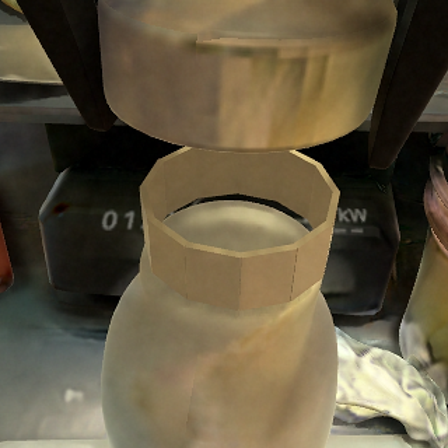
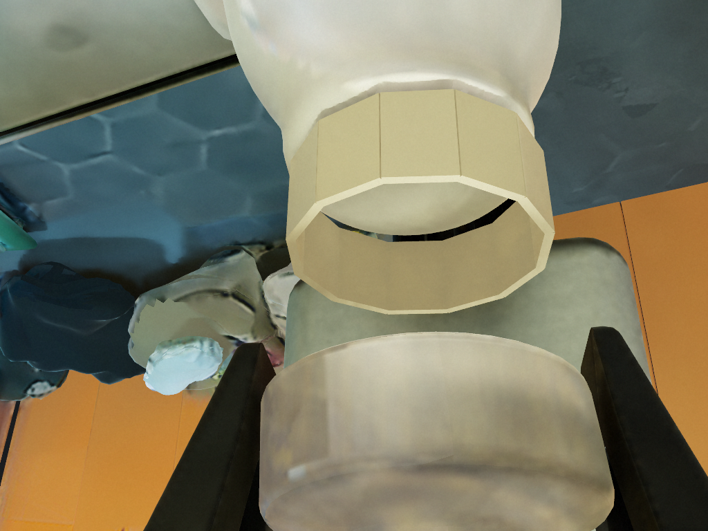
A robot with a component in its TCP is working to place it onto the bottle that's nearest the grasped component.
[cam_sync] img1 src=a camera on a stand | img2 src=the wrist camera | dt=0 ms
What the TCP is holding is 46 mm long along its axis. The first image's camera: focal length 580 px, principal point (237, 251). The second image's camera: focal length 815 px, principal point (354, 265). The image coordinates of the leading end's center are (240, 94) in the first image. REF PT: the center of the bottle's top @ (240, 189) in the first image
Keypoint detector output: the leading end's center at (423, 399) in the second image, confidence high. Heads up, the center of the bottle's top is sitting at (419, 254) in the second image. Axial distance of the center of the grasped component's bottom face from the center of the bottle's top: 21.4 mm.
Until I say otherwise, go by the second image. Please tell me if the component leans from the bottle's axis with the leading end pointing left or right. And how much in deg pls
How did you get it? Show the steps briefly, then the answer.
Leading end at (423, 399)
10 mm back along its center line: (424, 471)
If it were straight, that would be at (425, 471)
The difference has a component of 1.0 px left
At about 7.73 px/mm, that's 1.0 / 7.73 = 0.1 mm
Its rear end leans asin(0.1 / 10) = 1° that way, so its leading end points right
So: right, 1°

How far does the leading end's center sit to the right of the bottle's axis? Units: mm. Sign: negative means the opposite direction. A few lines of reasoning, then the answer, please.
Leading end at (423, 399), bottle at (419, 254)
Gap along the axis ≈ 21.4 mm
Pushed straight on, it lands at (418, 263)
Its miss has a component of 1.5 px left
Scale that way ≈ 6.77 px/mm
Offset = 1.5 / 6.77 = 0.2 mm
So: -0.2

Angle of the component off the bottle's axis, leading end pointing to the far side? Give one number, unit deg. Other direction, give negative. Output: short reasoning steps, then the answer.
If it were straight, the component would be seen about 69° from end-on
It's seen about 68° from end-on
Its rear end leans 69 - 68 = 1° to the near side, so its leading end points to the far side
So: 1

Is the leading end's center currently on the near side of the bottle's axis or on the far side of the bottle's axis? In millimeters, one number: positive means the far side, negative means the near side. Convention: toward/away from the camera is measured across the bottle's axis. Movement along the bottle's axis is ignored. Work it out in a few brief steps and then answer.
The second image: leading end at (423, 399), bottle at (419, 254)
The first image: leading end at (240, 94), bottle at (240, 189)
Let g be the gap along the axis, d the offset away from the second image's camera, and s the offset to the right in the second image
s ≈ -0.2 mm
In the second image it looks 19.7 mm out along the axis: 0.85 g + 0.52 d = 19.7
In the first image it looks 15.8 mm out along the axis: 0.81 g - 0.58 d - 0.11 s = 15.8
Solving: g = 21.5 mm, d = 2.8 mm
So: 2.8
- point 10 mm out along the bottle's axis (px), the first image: (242, 145)
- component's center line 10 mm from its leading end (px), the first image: (241, 35)
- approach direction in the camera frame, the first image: [-0.03, 0.74, 0.67]
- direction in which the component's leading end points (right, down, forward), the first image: [-0.02, 0.75, 0.66]
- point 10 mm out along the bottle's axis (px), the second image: (421, 315)
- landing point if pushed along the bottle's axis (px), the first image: (236, 197)
